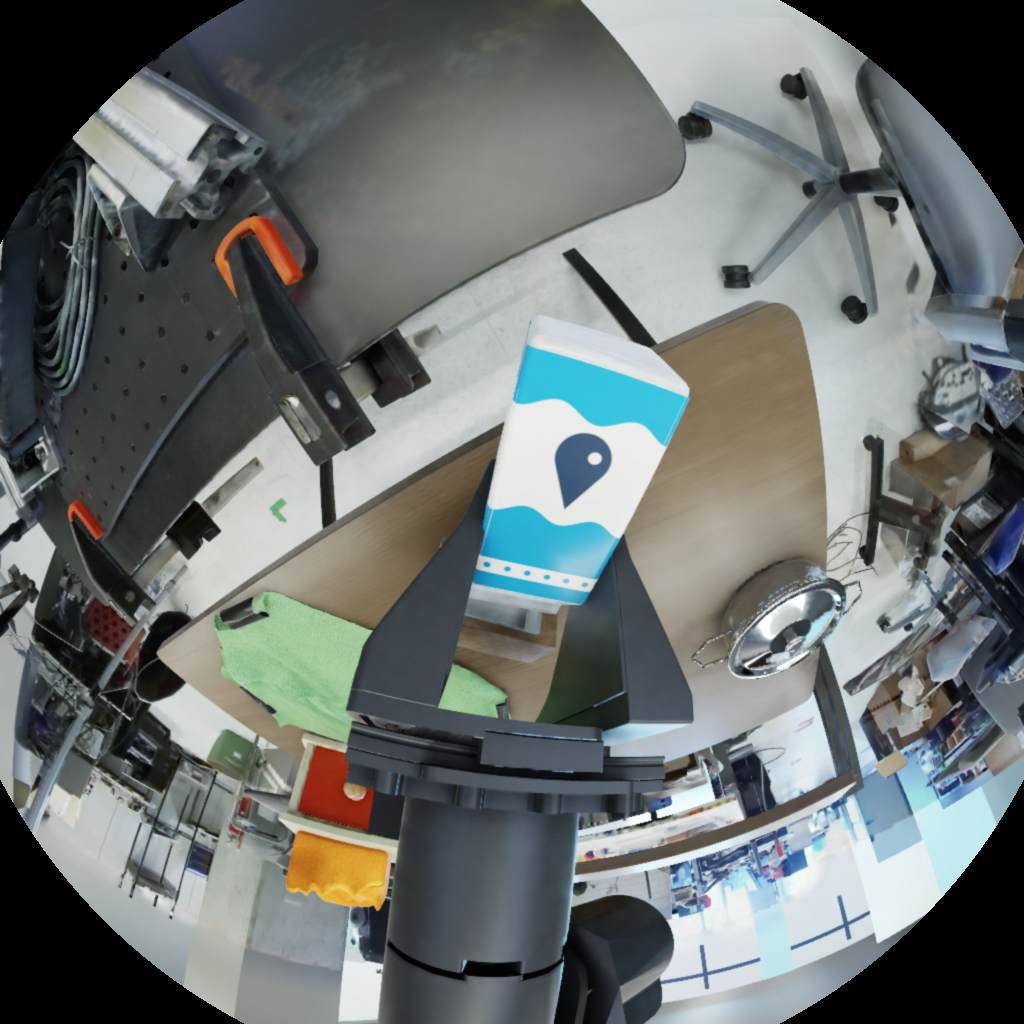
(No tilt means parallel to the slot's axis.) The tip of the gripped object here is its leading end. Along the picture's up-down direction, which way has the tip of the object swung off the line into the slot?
Downward
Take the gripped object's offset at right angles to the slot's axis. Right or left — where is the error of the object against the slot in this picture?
Right
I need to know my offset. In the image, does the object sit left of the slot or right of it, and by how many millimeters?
Right of it, 1.5 mm
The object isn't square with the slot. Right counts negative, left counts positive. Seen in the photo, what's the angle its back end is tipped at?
6°
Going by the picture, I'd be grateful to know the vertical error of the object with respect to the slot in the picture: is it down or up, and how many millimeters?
Down, 6.0 mm
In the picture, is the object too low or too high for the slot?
It's too low in the picture.
